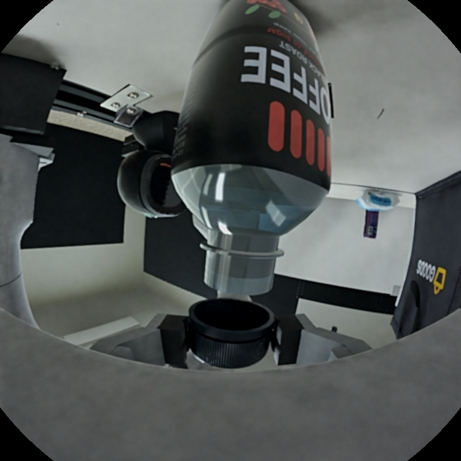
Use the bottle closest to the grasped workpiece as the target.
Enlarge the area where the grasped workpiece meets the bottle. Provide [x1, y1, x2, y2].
[160, 220, 330, 390]
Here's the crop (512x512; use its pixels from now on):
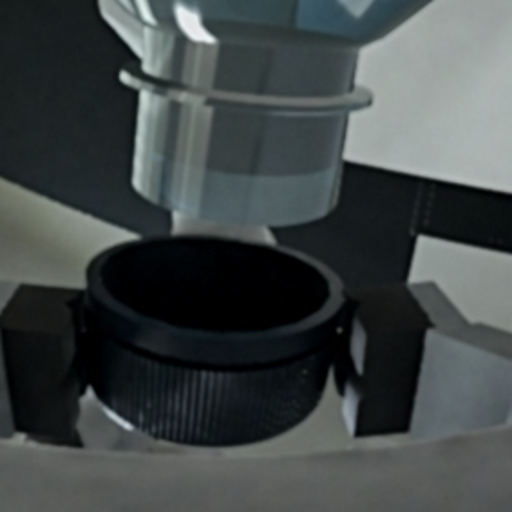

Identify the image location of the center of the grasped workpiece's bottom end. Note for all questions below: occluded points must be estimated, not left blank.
[215, 276]

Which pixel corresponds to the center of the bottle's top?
[235, 186]

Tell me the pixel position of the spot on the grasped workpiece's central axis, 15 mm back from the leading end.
[207, 359]

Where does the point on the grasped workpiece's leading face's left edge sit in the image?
[89, 260]

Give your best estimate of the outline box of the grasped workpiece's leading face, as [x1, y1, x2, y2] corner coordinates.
[85, 232, 344, 340]

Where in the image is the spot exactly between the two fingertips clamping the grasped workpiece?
[212, 327]

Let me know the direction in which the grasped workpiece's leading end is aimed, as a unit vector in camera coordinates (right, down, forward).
[0.08, -1.00, -0.01]

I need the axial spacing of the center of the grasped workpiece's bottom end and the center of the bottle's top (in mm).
11.7 mm

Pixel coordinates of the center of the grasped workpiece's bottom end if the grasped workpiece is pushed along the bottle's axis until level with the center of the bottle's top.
[224, 206]

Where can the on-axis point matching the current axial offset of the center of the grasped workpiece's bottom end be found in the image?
[227, 251]

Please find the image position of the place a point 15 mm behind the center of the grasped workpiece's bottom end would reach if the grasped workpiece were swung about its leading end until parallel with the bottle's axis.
[205, 355]

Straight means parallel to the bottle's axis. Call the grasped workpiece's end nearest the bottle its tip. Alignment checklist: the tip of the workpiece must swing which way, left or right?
right

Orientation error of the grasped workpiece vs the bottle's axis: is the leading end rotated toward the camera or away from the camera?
away

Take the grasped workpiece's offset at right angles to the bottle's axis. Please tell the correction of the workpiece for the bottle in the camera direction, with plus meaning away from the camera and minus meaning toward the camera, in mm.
+9.6 mm

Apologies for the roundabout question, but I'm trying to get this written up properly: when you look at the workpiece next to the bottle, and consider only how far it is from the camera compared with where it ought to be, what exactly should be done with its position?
Move it farther from the camera
